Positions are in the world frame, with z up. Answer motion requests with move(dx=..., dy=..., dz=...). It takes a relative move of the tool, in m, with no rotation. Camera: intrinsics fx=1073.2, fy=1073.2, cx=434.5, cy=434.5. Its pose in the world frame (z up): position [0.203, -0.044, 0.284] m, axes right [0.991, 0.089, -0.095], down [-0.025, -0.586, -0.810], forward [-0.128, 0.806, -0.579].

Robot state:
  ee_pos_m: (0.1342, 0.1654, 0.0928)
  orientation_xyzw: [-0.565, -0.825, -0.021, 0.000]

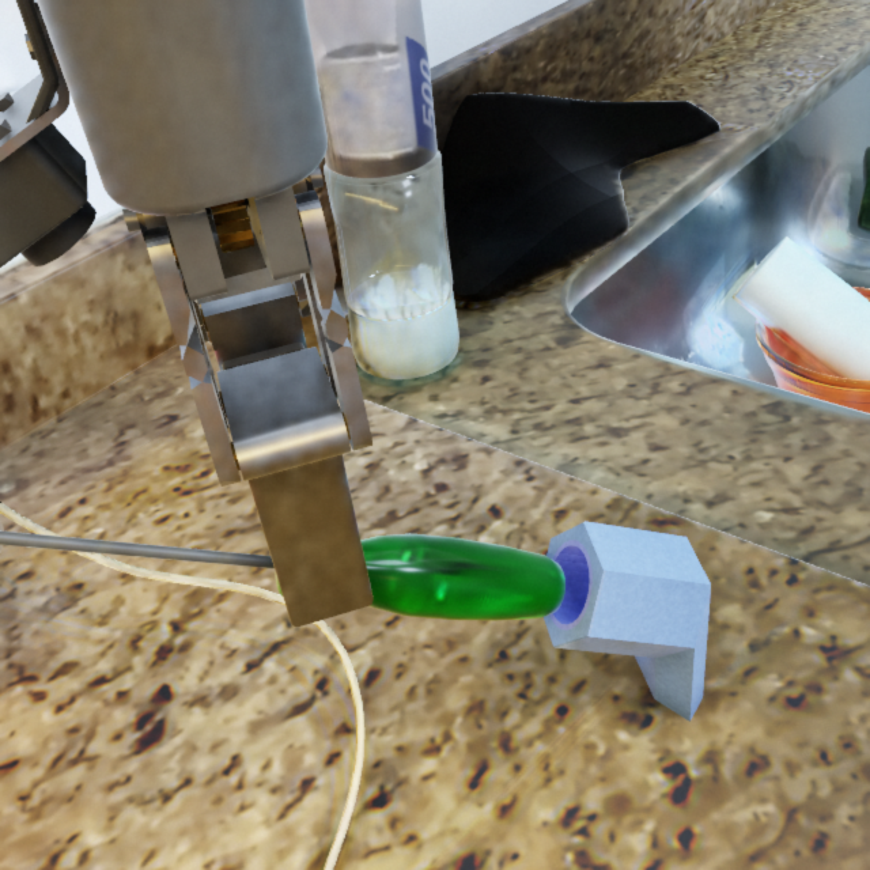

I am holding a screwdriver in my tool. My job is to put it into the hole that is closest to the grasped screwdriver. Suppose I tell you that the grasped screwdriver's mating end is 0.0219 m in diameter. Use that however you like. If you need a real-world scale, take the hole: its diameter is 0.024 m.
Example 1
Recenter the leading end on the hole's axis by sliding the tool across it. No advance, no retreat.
move(dx=-0.0013, dy=0.0030, dz=-0.0006)
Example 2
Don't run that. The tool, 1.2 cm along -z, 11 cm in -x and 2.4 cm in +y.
move(dx=-0.1100, dy=0.0240, dz=-0.0120)
